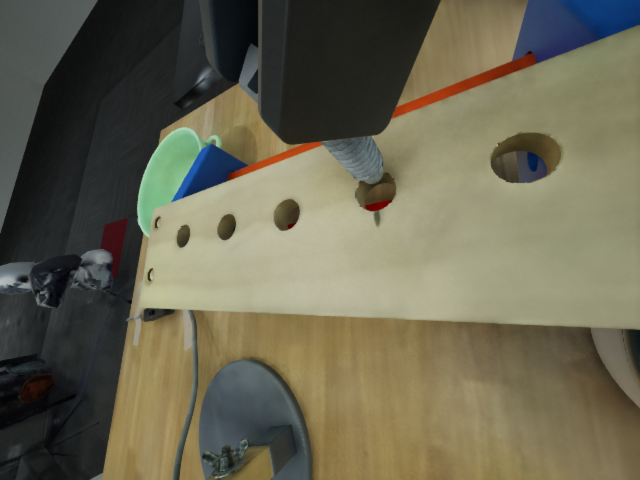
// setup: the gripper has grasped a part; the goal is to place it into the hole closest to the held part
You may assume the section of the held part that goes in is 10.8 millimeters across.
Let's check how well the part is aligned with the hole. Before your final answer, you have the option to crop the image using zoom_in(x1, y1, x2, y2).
zoom_in(300, 100, 420, 220)
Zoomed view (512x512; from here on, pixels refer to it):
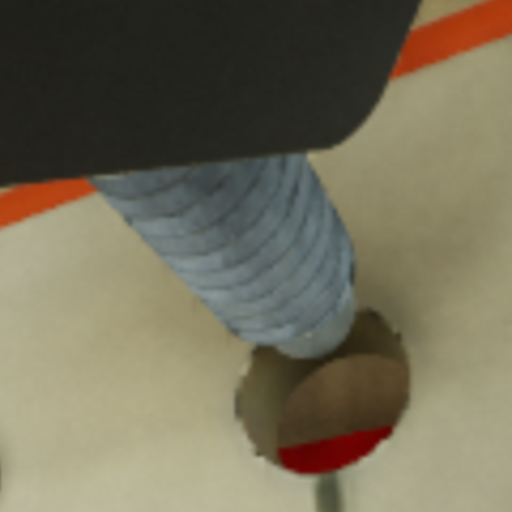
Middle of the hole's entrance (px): (320, 389)
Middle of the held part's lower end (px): (313, 318)
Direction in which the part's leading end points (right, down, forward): [0.49, 0.14, 0.86]
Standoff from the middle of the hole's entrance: 1.9 mm
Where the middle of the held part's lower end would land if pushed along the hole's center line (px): (320, 328)

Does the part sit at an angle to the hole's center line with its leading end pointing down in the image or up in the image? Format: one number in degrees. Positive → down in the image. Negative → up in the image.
-2

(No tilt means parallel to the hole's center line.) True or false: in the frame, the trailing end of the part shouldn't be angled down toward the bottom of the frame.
True

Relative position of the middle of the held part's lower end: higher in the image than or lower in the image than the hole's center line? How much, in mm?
Higher, 5.5 mm
